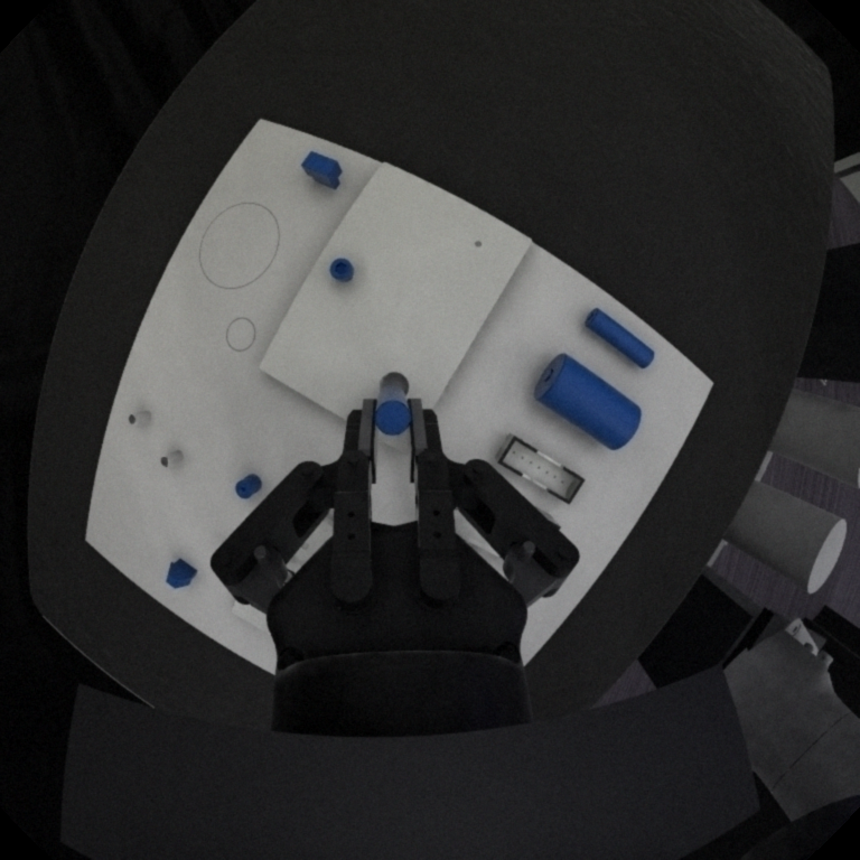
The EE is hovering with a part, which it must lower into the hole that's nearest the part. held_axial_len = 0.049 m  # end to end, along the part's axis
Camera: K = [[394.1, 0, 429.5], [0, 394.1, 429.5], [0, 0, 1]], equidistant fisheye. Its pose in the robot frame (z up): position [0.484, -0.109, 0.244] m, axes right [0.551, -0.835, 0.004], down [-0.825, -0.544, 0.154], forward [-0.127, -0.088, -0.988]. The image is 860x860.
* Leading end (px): (391,399)
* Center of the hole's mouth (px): (393,386)
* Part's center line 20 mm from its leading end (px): (392,405)
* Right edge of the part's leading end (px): (405,398)
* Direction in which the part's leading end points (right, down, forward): [-0.11, -0.25, 0.96]
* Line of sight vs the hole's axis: 6°
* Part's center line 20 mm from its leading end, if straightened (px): (387,402)
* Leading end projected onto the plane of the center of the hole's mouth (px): (392,398)
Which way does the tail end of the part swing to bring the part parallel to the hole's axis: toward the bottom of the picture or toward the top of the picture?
Up
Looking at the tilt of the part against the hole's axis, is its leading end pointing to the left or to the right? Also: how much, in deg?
6° left
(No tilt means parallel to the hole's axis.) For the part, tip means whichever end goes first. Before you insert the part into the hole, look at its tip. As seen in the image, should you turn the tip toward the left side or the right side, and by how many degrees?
The right side, 6 degrees
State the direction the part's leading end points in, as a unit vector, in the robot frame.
[0.02, 0.14, -0.99]
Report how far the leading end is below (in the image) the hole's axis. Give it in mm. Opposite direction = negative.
7
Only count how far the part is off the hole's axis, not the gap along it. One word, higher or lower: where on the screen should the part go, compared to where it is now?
higher
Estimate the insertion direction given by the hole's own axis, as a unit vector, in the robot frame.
[0.00, 0.00, -1.00]
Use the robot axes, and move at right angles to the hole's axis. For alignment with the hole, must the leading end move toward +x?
Yes
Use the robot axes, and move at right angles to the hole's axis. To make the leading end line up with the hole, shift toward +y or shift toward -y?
+y
